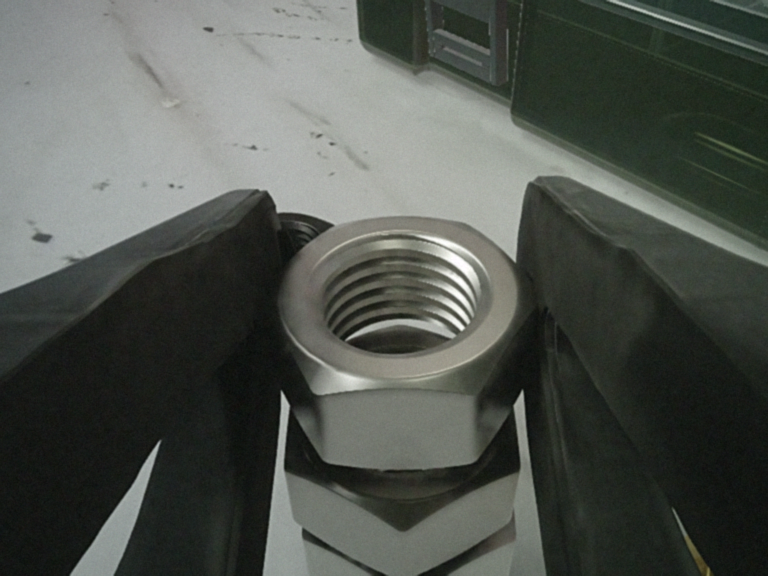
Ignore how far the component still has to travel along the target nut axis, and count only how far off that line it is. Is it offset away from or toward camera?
Away
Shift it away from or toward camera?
Toward
